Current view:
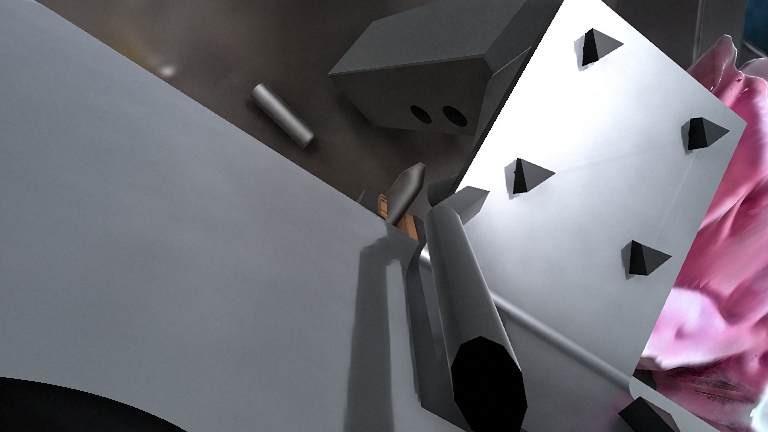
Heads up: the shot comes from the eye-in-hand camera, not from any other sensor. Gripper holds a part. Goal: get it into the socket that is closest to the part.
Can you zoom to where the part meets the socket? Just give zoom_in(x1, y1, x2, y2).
zoom_in(360, 90, 520, 250)
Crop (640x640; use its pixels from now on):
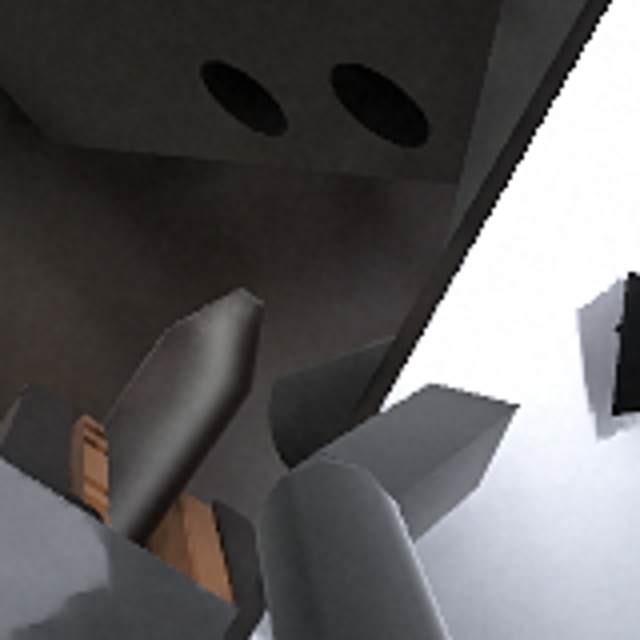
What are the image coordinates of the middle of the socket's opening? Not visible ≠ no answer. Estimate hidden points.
(379, 105)
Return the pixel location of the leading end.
(252, 296)
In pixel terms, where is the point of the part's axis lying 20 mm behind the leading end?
(111, 504)
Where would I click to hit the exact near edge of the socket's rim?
(396, 83)
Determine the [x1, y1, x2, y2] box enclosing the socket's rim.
[329, 62, 430, 147]
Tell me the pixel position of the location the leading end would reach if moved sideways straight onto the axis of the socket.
(246, 277)
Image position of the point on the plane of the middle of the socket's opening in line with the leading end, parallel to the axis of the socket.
(382, 128)
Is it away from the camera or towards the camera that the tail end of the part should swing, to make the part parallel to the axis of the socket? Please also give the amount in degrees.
Towards, 23°
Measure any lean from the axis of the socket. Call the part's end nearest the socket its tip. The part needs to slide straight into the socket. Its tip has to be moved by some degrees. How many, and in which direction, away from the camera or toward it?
23 degrees, away from the camera.
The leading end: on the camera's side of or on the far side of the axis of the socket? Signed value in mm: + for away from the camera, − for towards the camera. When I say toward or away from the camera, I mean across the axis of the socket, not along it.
2.8
